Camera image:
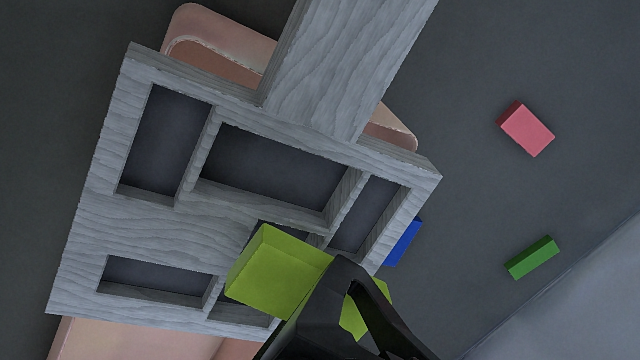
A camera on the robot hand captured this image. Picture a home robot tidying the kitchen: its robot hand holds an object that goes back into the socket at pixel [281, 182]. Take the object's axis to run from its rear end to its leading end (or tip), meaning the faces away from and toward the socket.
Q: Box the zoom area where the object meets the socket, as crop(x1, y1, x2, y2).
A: crop(170, 70, 460, 360)
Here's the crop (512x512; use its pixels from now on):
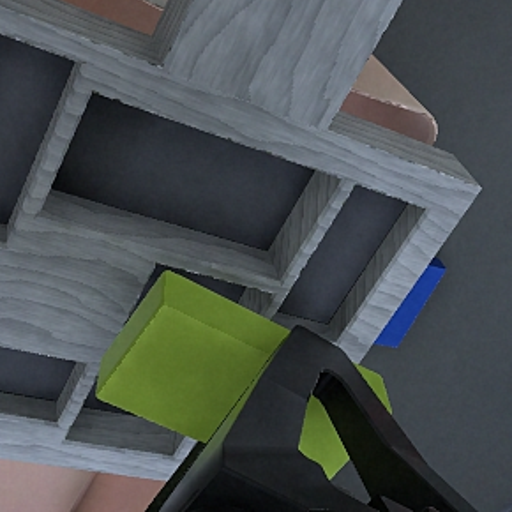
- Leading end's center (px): [244, 366]
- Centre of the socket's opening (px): [197, 198]
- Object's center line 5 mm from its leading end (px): [245, 381]
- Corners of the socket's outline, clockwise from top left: [93, 90], [345, 180], [280, 285], [36, 218]
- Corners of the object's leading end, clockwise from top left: [165, 265], [383, 374], [312, 452], [99, 358]
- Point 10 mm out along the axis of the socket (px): [204, 224]
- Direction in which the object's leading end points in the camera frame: [-0.07, -0.48, 0.87]
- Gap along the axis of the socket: 19.9 mm
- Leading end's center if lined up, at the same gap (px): [212, 251]
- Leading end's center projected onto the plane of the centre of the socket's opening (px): [227, 309]
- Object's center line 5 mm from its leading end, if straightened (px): [249, 382]
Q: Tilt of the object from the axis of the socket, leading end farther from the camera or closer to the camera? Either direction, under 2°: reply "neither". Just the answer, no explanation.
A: Farther
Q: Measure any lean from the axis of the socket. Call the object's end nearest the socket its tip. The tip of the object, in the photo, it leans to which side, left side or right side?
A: right
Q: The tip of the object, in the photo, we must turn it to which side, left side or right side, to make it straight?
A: left
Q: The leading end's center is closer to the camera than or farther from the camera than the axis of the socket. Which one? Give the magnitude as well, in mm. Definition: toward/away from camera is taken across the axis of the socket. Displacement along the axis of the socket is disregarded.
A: 34.3 mm farther
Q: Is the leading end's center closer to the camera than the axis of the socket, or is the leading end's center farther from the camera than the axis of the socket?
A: Farther
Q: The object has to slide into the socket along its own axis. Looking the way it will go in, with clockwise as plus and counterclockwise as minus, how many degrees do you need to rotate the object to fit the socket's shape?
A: -7°
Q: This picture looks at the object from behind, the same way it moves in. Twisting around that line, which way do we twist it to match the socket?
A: Counterclockwise.
